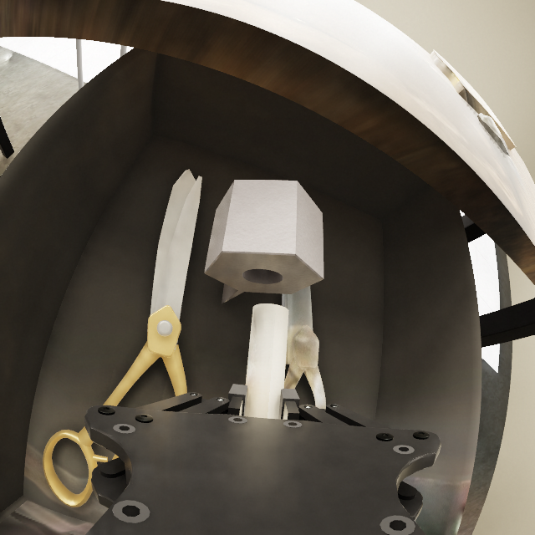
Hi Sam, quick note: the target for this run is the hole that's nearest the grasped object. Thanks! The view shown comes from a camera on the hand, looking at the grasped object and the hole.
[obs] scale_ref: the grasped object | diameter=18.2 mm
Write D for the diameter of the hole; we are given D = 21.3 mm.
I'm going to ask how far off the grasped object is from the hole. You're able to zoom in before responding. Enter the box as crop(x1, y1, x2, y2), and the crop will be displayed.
crop(180, 190, 380, 390)
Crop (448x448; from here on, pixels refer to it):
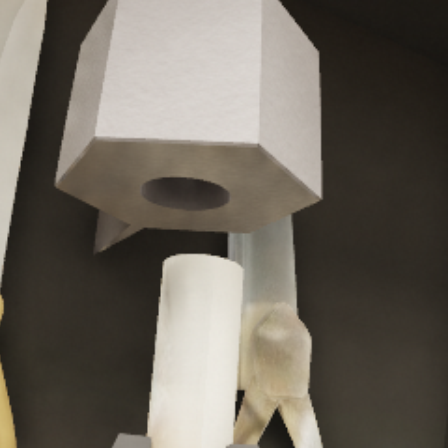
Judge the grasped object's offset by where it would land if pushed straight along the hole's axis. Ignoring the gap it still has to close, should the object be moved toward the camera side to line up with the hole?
Yes
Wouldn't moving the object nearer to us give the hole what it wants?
Yes
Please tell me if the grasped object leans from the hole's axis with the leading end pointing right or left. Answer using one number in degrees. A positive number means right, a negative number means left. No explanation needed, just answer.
0
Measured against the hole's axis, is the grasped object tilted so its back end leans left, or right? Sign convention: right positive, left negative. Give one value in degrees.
0
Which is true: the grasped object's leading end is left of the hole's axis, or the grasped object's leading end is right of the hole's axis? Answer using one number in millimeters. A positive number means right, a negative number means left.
5.5
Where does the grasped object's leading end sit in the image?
(203, 266)
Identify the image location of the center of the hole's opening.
(185, 194)
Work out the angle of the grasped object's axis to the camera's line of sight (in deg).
73
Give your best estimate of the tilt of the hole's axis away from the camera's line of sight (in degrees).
69
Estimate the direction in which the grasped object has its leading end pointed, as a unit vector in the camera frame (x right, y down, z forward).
[0.08, -0.90, 0.44]
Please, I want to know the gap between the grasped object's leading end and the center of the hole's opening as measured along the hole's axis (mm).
15.7
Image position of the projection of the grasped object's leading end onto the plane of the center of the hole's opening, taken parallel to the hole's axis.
(208, 202)
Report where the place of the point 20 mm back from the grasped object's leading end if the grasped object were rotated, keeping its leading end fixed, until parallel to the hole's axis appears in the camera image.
(197, 353)
